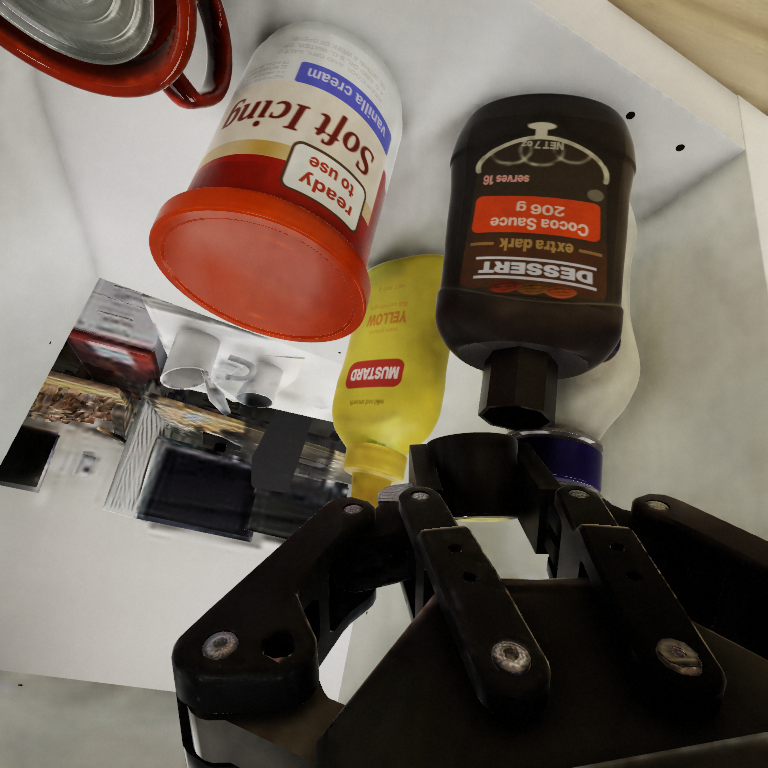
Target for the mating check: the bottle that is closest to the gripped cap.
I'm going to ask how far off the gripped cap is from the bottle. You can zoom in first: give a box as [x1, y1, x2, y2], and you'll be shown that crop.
[390, 330, 640, 580]
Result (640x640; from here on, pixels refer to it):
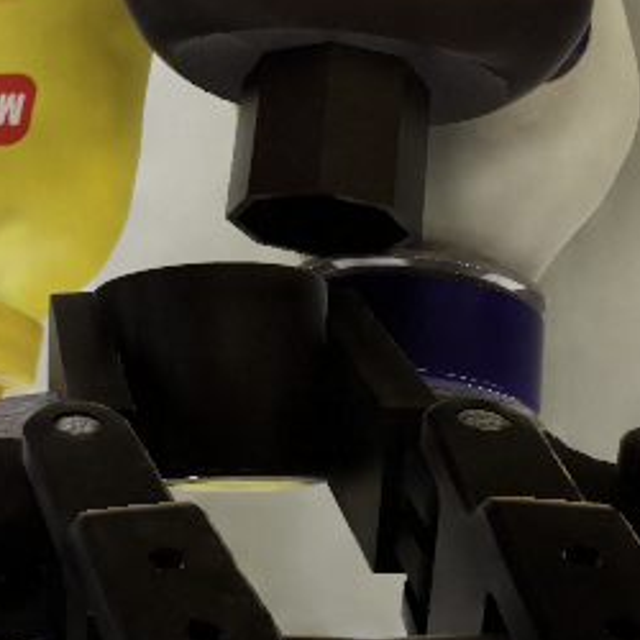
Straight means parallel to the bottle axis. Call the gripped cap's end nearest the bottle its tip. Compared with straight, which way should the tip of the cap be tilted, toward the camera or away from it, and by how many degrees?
Away from the camera, 4°
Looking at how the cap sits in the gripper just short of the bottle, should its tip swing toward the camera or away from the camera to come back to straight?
Its tip should swing 4° away from the camera.
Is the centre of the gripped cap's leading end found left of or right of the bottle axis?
left
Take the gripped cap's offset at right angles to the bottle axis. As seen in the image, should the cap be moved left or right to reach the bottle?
Right
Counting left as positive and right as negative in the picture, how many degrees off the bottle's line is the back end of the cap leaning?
-11°
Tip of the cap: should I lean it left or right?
Right.
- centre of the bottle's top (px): (321, 226)
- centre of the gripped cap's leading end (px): (207, 289)
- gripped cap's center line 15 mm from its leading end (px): (215, 398)
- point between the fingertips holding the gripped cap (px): (198, 356)
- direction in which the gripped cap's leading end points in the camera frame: [-0.01, -0.94, 0.35]
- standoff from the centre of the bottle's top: 11.0 mm
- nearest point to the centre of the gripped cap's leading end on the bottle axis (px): (313, 302)
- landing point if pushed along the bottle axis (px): (216, 216)
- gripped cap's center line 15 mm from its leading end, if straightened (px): (192, 395)
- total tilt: 12°
